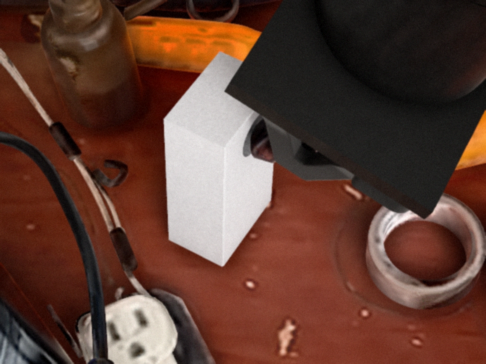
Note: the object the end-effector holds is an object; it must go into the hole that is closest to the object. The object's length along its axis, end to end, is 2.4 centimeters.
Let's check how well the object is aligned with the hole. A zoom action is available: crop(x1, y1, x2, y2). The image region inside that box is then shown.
crop(210, 80, 310, 180)
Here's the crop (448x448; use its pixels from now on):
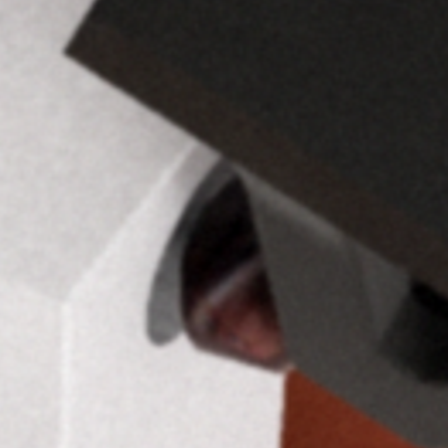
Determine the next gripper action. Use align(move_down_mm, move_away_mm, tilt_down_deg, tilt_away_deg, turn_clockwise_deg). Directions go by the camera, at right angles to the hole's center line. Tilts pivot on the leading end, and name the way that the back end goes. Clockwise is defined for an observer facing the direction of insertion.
align(-0.5, 1.6, 7, 5, 0)
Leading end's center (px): (215, 253)
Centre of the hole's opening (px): (204, 242)
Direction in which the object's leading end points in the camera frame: [-0.88, -0.29, 0.37]
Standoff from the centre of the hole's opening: 1.7 mm
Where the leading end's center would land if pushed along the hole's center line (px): (197, 244)
